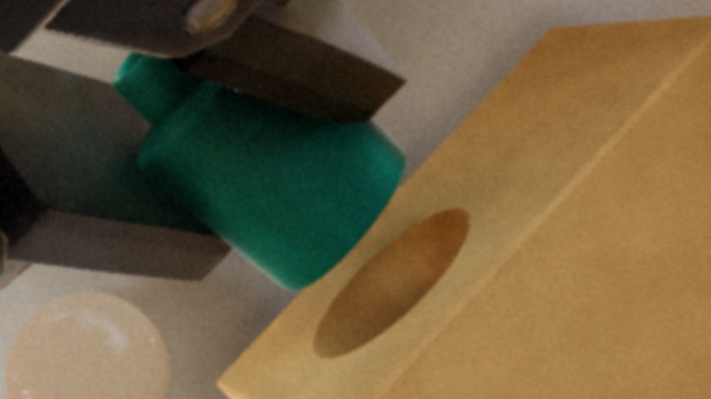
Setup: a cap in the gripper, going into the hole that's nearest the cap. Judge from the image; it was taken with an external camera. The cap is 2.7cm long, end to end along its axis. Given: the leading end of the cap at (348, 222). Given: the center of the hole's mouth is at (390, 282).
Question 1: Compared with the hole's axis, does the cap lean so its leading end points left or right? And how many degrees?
right, 5 degrees

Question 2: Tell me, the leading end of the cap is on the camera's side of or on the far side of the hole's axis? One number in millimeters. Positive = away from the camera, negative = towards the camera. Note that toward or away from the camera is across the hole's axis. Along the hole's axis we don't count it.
5.9

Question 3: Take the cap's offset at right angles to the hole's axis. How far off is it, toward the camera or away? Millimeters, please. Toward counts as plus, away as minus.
-5.9 mm
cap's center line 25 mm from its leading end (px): (163, 58)
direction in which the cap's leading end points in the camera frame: [0.73, 0.62, 0.27]
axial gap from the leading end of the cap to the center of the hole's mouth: 5.6 mm
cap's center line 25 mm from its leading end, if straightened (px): (181, 41)
